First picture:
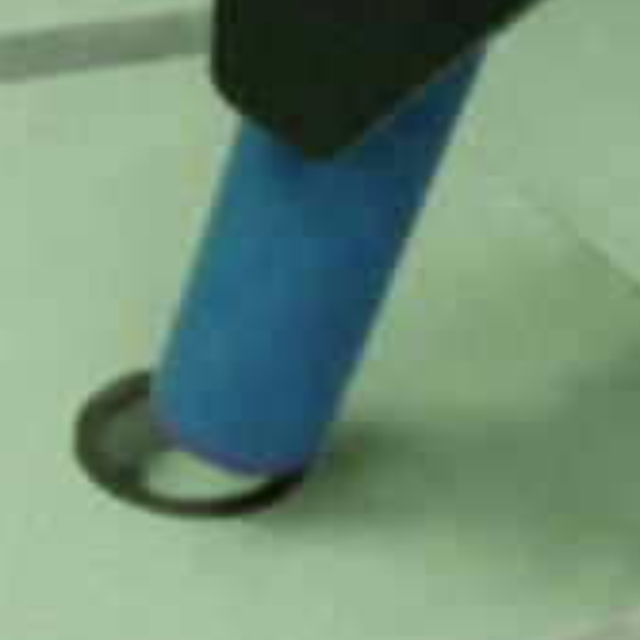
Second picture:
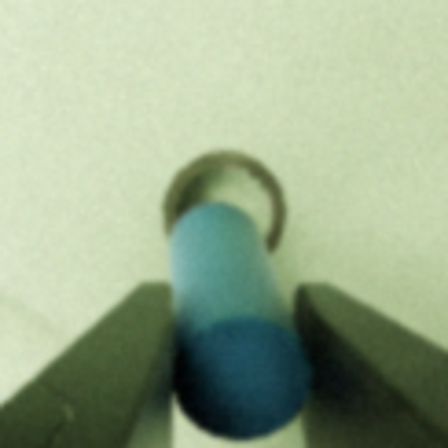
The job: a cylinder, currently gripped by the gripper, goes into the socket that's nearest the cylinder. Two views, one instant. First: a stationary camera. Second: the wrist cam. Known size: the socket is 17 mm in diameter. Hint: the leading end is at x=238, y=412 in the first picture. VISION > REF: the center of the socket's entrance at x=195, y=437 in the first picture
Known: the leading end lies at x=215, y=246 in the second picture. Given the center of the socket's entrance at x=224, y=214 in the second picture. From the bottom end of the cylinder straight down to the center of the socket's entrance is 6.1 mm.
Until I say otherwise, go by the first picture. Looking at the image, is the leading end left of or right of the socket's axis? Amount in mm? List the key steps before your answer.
Leading end at x=238, y=412, socket at x=195, y=437
Gap along the axis ≈ 6.1 mm
Pushed straight in, it lands at x=234, y=468
Its miss has a component of 40.4 px right
Scale that way ≈ 11.16 px/mm
Offset = 40.4 / 11.16 = 3.6 mm
Final answer: right, 3.6 mm
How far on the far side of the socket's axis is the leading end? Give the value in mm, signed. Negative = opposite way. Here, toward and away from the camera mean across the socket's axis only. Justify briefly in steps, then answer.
Leading end at x=238, y=412, socket at x=195, y=437
Gap along the axis ≈ 6.1 mm
Pushed straight in, it lands at x=234, y=468
Its miss has a component of 29.0 px closer to the camera
Scale that way ≈ 7.08 px/mm
Offset = 29.0 / 7.08 = 4.1 mm
Final answer: -4.1
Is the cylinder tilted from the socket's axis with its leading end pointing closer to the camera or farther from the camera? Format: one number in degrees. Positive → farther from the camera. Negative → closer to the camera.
+6
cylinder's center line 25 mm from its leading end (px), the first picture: x=321, y=184
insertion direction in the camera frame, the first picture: [-0.06, 0.92, 0.40]
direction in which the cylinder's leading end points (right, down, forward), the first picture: [-0.27, 0.84, 0.47]
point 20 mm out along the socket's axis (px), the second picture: x=230, y=219
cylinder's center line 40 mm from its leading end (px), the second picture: x=235, y=345
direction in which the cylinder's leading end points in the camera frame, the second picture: [0.02, -0.32, 0.95]
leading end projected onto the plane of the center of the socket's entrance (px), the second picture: x=214, y=244
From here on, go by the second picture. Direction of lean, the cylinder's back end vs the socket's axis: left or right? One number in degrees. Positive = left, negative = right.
-1
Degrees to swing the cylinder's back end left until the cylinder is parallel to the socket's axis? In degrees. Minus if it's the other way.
+1
